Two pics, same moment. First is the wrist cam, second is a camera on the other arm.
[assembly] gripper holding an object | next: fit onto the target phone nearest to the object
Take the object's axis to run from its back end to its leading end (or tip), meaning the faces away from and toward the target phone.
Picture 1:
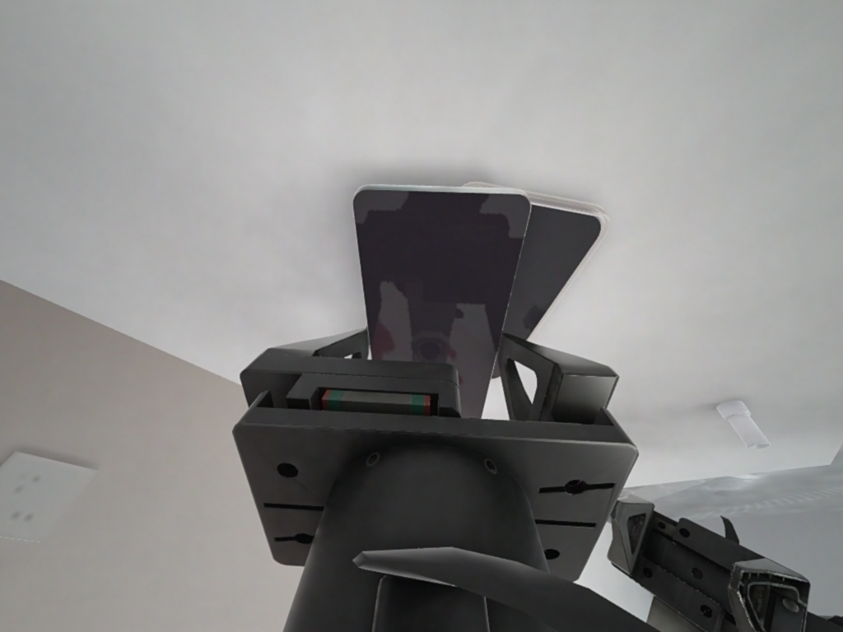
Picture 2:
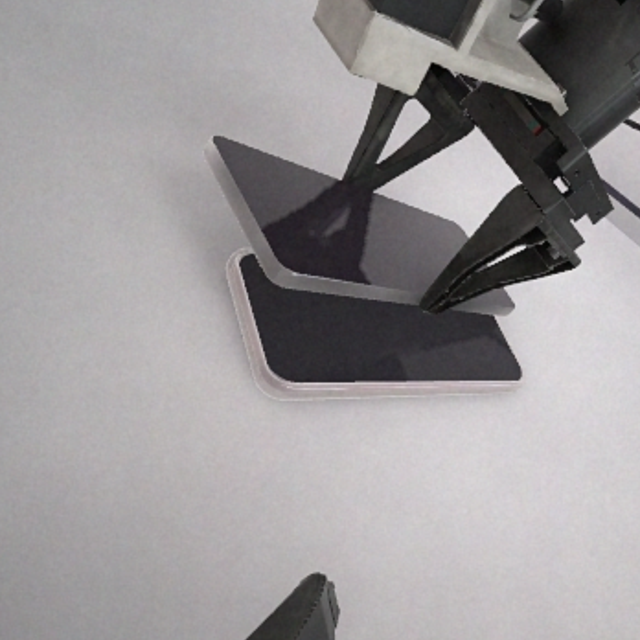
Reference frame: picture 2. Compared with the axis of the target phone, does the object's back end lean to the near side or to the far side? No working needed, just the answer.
Far side

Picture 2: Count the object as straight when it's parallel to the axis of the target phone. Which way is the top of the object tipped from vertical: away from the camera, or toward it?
away

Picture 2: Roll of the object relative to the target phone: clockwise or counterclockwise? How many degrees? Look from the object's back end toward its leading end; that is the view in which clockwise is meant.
Counterclockwise, 9°

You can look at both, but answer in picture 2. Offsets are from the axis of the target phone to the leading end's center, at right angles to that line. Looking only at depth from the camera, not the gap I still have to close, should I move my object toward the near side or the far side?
Toward the near side.

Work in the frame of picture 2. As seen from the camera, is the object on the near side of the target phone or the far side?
far

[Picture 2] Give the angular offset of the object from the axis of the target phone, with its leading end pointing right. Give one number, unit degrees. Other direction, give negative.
-5

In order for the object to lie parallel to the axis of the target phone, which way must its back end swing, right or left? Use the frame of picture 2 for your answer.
Left

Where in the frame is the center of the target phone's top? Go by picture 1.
[486, 314]

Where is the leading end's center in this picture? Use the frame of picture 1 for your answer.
[433, 334]

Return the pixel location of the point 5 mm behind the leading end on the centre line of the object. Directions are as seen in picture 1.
[433, 340]

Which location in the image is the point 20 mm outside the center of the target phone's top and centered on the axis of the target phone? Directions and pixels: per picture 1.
[490, 339]

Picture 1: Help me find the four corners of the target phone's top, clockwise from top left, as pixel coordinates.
[462, 189], [613, 218], [499, 380], [413, 370]

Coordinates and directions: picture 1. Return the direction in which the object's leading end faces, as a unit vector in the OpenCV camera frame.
[0.05, -0.60, 0.80]

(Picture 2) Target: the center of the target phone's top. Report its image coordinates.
[401, 324]

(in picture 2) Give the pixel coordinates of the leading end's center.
[387, 251]

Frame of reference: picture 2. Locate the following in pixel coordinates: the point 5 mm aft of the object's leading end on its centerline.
[393, 244]

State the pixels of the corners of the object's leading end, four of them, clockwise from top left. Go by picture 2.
[195, 146], [450, 232], [509, 318], [270, 288]

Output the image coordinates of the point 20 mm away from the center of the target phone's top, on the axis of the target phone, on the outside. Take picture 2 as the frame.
[421, 299]

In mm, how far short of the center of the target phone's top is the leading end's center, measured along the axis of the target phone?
18 mm

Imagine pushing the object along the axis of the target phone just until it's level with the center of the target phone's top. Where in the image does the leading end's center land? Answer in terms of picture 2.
[371, 275]

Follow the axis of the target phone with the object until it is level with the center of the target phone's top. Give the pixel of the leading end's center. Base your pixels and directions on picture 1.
[433, 313]

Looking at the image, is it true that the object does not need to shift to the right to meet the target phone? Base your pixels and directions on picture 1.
No

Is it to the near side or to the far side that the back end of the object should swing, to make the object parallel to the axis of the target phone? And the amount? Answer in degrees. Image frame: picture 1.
Far side, 10°

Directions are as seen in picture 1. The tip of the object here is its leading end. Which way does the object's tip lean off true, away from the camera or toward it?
Away
